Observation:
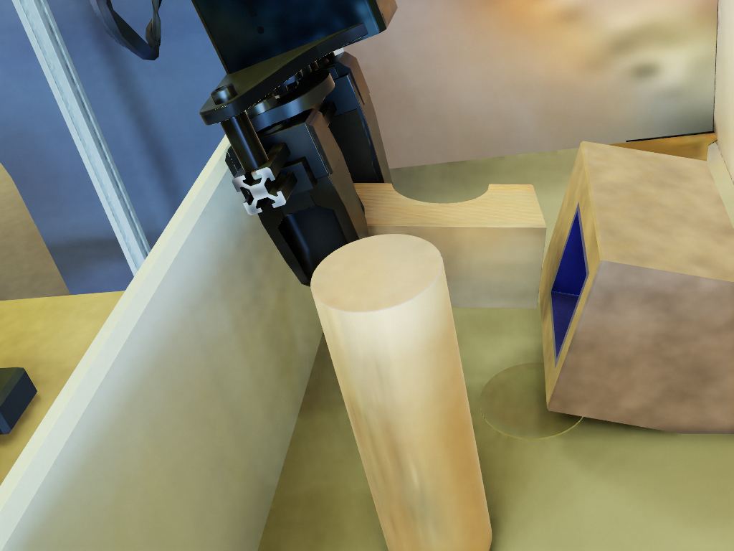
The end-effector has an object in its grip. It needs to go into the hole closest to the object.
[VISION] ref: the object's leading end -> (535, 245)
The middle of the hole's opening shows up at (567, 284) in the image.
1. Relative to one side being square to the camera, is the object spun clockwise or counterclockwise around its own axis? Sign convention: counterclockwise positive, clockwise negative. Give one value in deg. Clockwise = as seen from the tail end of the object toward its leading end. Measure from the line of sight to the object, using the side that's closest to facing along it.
-30
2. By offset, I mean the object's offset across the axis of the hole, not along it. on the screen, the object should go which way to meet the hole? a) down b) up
a
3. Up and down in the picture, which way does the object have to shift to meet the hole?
Down
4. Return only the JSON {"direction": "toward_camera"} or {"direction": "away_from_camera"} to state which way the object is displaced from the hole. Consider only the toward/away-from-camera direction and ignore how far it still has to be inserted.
{"direction": "away_from_camera"}
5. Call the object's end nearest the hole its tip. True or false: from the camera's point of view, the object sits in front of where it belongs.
False
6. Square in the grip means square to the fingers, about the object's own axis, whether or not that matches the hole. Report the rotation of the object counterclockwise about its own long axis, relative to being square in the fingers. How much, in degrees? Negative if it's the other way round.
-1
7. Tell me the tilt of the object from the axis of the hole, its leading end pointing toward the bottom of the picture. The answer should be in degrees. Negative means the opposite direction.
-9
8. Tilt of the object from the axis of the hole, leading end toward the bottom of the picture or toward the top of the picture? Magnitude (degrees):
9° up
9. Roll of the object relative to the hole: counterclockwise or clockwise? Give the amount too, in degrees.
6° counterclockwise
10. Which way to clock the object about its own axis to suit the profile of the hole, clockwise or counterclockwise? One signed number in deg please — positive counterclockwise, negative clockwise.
-6
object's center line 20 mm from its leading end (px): (471, 244)
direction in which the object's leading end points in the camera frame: [1.00, 0.01, -0.03]
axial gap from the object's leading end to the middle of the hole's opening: 8.1 mm
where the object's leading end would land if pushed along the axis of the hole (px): (560, 249)
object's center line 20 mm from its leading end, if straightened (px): (472, 234)
